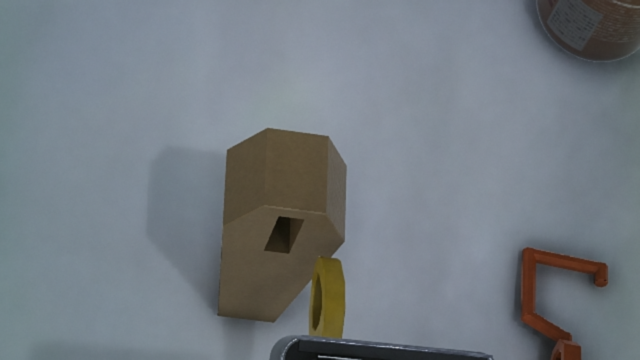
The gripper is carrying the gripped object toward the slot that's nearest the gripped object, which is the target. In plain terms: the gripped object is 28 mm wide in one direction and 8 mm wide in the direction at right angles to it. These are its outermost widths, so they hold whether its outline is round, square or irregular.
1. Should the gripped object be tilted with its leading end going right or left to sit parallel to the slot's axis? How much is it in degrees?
2° right

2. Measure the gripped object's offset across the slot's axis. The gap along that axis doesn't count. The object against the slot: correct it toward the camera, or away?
toward the camera

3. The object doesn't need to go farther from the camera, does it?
No, it doesn't.

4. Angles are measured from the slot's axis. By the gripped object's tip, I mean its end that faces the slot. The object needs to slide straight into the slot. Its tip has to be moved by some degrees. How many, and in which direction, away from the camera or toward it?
3 degrees, toward the camera.

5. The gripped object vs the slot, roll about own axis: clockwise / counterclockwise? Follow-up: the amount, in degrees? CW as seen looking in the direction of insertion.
1° clockwise
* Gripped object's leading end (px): [326, 260]
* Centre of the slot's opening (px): [283, 235]
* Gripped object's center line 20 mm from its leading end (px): [326, 304]
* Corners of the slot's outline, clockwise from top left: [278, 216], [304, 219], [288, 253], [263, 250]
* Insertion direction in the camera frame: [0.03, -0.87, 0.49]
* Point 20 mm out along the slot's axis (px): [282, 279]
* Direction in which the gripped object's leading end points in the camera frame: [0.00, -0.84, 0.54]
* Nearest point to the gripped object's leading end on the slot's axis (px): [283, 257]
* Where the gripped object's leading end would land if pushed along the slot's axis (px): [327, 239]
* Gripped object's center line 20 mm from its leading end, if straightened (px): [325, 305]
